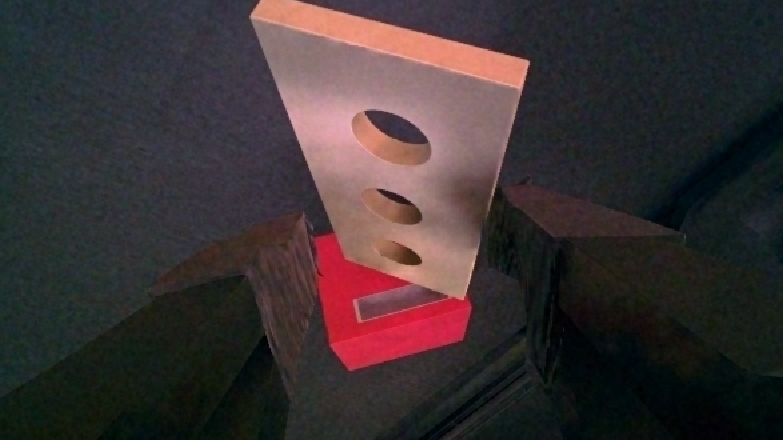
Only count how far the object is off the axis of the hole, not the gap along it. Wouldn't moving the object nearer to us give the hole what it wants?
No

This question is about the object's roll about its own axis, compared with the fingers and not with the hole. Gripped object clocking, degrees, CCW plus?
-25°

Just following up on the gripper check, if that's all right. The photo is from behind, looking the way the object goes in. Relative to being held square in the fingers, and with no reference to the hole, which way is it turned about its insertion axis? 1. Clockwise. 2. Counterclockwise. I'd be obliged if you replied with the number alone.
1

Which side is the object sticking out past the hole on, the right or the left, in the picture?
right

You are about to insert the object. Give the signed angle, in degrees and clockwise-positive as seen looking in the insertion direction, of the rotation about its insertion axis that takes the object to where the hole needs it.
-36°

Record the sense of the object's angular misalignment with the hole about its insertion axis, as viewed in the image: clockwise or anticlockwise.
clockwise
